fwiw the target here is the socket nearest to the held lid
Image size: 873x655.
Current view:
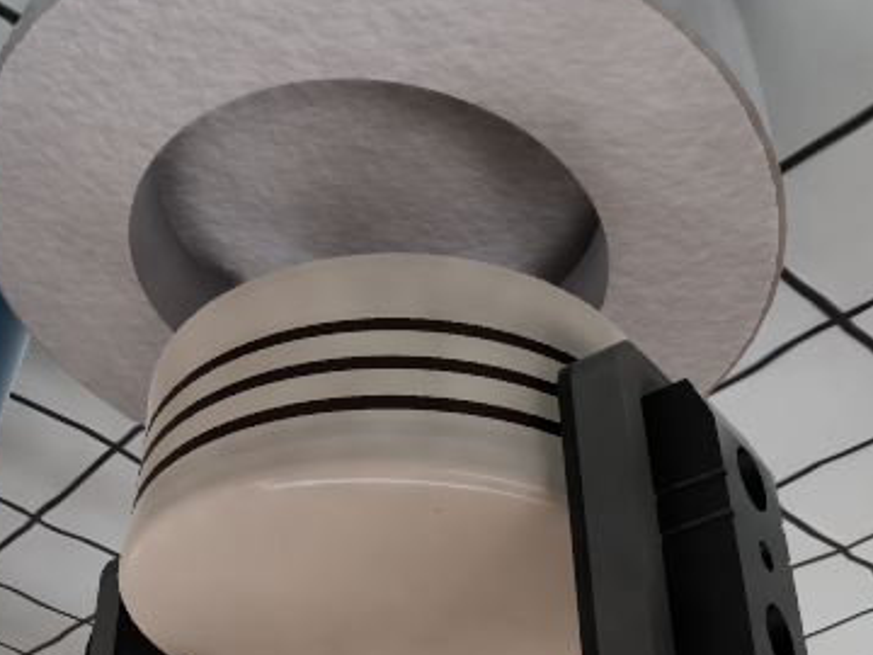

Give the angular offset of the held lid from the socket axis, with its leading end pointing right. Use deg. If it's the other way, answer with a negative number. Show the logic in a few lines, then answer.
Leading end at (401, 428)
20 mm back along its center line: (398, 569)
If it were straight, that would be at (387, 568)
The difference has a component of 10.8 px right
At about 8.68 px/mm, that's 10.8 / 8.68 = 1.2 mm
Its back end leans asin(1.2 / 20) = 3° that way, so its leading end points left
Answer: -3
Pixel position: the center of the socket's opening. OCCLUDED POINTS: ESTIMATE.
(365, 273)
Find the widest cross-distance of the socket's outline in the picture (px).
483 px
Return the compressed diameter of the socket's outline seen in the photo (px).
333 px
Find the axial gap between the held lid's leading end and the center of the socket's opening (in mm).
25.2 mm
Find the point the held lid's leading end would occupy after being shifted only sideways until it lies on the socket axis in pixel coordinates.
(344, 420)
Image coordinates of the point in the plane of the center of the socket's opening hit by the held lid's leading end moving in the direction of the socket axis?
(416, 280)
